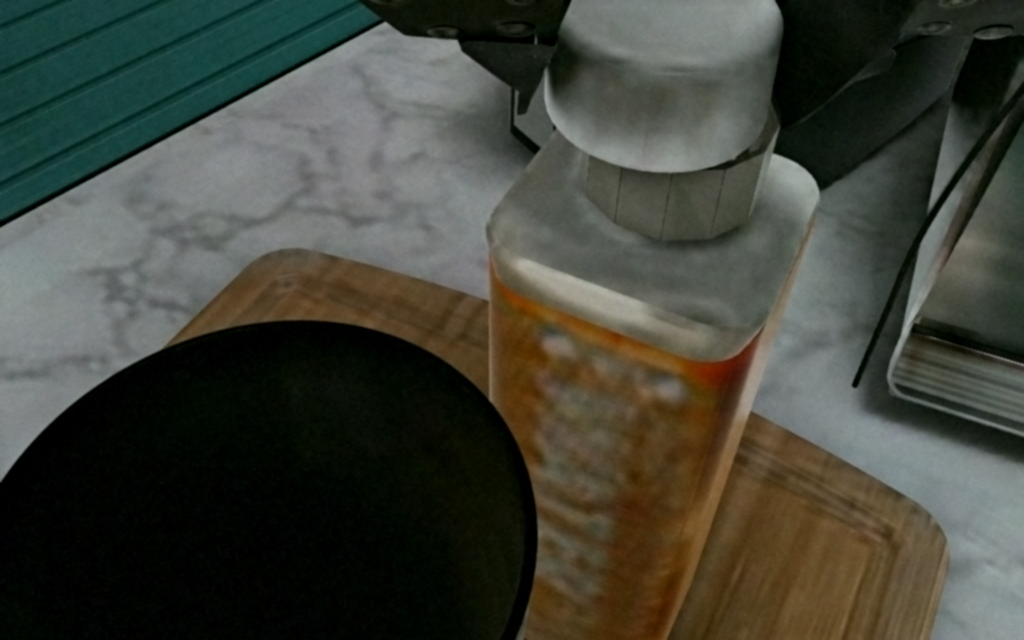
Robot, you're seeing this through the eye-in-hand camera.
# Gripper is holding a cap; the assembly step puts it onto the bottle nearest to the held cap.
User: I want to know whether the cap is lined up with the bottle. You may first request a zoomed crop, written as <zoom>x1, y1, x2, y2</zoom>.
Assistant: <zoom>470, 0, 880, 410</zoom>
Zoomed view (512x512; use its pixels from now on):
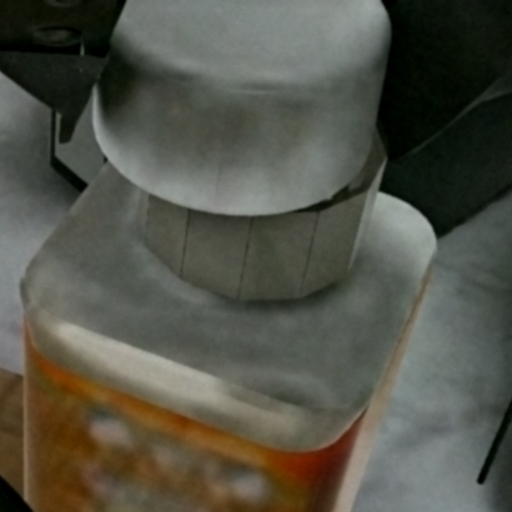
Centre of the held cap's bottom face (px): [230, 131]
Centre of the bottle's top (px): [265, 138]
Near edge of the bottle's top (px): [254, 213]
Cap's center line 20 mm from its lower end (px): [247, 13]
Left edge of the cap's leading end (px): [93, 113]
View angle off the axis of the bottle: 55°
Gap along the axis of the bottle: 1.9 mm
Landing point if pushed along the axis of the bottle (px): [228, 141]
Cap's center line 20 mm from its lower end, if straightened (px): [248, 13]
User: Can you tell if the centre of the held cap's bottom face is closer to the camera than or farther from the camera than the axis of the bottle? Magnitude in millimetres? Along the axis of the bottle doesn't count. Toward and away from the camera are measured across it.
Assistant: Closer, 2.0 mm
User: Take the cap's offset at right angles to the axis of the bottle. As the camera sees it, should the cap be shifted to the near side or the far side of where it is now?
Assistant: the far side
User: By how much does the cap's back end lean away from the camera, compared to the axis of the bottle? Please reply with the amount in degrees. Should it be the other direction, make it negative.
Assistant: 0
